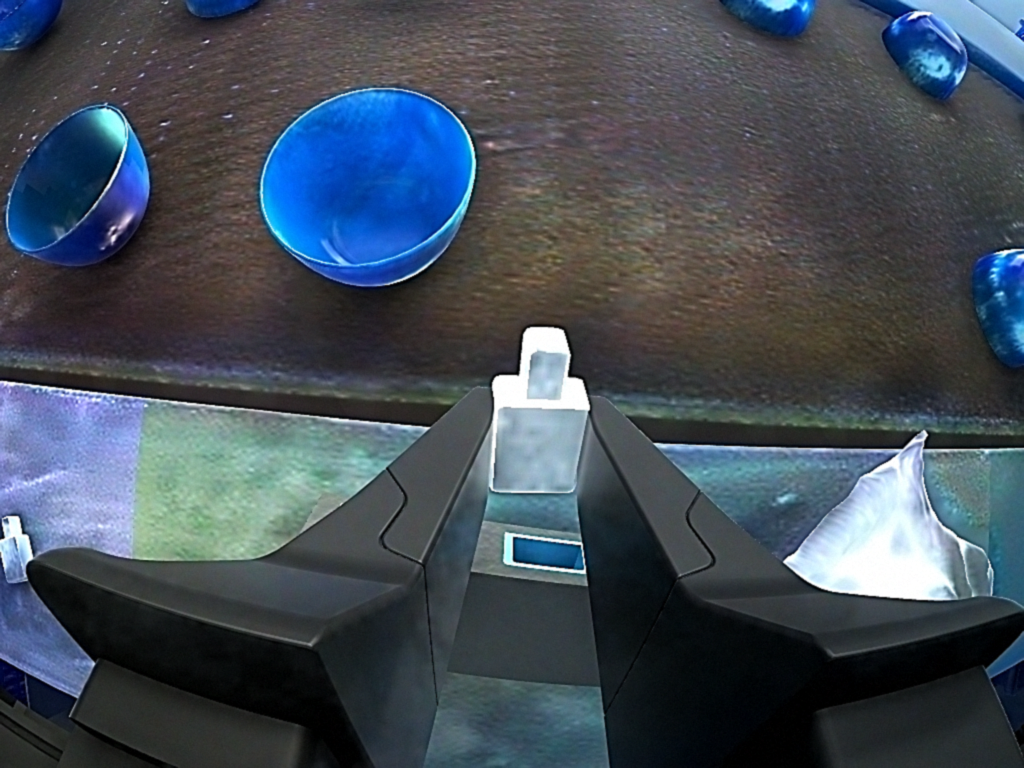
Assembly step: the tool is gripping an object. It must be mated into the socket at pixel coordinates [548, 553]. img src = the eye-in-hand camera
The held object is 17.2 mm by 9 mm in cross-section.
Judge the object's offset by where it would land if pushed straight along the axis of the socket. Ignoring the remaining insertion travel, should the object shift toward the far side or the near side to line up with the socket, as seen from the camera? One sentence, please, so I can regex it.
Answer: It should shift toward the far side.
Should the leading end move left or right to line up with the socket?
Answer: Right
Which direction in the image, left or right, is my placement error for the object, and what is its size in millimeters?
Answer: Left, 8.0 mm
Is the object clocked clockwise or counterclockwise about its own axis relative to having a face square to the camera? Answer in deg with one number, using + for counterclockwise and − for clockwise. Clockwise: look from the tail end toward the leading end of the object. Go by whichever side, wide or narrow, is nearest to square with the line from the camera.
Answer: +9
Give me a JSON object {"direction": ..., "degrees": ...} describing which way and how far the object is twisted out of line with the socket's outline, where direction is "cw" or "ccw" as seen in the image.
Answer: {"direction": "ccw", "degrees": 5}
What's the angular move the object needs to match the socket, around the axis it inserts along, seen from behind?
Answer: 5 degrees clockwise
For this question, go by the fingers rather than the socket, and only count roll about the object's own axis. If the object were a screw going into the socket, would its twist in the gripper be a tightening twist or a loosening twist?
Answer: It would be a loosening twist of 5 degrees.
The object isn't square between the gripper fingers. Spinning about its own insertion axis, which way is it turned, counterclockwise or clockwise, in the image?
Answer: counterclockwise
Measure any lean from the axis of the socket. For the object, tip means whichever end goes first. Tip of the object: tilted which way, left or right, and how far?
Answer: 3° to the right
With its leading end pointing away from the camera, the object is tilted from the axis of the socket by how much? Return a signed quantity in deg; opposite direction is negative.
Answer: +11
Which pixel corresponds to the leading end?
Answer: x=530, y=478
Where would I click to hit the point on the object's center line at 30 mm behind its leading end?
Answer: x=546, y=349
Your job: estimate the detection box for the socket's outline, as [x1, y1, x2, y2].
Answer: [512, 536, 584, 570]
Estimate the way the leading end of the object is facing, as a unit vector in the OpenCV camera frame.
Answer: [-0.07, 0.84, 0.54]
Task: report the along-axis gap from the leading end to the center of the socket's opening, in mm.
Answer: 29.3 mm
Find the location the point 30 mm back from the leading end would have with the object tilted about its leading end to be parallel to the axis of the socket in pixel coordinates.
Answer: x=561, y=339
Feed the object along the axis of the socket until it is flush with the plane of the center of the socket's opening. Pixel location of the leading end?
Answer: x=507, y=580
